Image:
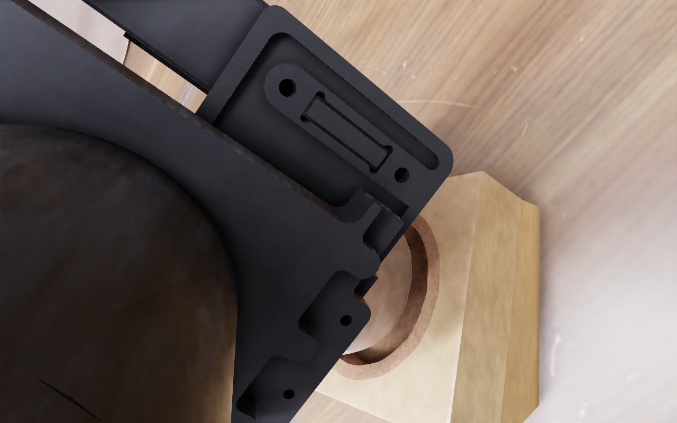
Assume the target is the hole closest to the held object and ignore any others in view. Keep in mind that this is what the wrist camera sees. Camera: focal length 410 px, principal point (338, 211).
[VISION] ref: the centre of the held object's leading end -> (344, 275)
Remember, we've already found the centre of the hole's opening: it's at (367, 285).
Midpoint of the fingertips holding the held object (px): (265, 233)
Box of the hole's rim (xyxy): [319, 214, 427, 364]
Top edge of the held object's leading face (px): (367, 205)
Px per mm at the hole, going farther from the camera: 1.4
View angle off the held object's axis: 34°
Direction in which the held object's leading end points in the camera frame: [0.55, 0.29, 0.79]
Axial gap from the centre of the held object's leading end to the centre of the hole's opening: 12.2 mm
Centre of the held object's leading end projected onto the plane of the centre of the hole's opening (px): (362, 282)

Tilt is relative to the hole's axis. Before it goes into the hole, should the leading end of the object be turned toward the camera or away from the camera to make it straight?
toward

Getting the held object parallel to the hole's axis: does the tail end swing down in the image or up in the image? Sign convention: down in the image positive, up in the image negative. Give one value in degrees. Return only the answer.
-1

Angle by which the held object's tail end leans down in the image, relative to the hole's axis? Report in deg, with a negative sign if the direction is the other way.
+1

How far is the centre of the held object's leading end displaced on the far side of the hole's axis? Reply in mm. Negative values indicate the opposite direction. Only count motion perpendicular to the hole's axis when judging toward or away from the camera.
+3.9

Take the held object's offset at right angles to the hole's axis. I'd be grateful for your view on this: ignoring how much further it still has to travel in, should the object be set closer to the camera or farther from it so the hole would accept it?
closer
